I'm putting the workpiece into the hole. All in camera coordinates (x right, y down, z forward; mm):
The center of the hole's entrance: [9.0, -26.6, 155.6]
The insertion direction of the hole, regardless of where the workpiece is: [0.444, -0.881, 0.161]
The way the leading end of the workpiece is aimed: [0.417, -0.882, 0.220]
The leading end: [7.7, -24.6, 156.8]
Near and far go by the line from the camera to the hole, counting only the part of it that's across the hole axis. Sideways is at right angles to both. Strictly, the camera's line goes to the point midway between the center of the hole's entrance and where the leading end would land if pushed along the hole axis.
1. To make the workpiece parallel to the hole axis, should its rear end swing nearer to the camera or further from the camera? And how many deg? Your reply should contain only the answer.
4° further
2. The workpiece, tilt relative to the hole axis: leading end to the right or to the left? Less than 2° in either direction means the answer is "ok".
ok
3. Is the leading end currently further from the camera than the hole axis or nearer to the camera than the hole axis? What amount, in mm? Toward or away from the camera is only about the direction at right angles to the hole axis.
1.6 mm further
